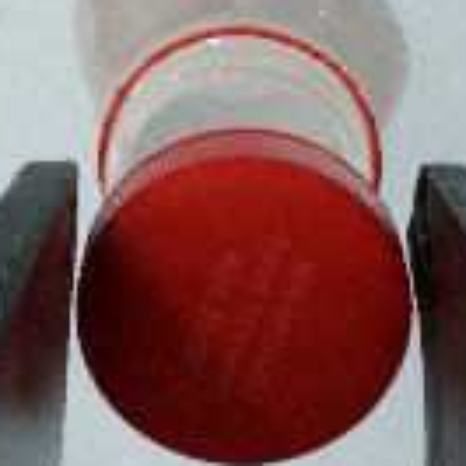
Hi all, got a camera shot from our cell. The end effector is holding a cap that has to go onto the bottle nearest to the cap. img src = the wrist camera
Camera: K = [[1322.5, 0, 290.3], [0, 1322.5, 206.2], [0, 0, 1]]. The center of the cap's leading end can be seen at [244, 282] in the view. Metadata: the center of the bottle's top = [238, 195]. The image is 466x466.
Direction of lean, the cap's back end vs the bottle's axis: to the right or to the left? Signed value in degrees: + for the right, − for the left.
1

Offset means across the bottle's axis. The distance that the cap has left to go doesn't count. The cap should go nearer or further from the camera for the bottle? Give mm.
Nearer, 6 mm.

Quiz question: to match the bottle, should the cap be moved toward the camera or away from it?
Toward it

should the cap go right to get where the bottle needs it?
no

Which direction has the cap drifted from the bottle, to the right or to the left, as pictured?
It has drifted to the right.

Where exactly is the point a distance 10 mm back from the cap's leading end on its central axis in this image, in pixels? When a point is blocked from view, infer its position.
[244, 315]

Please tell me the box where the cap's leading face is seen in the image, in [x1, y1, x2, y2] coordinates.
[81, 127, 405, 425]

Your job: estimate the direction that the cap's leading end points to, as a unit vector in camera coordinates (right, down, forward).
[-0.04, -0.34, 0.94]

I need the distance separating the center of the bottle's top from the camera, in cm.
17.7 cm

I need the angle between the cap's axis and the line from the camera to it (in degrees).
23

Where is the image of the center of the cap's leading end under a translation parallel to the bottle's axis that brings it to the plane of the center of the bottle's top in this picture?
[245, 235]
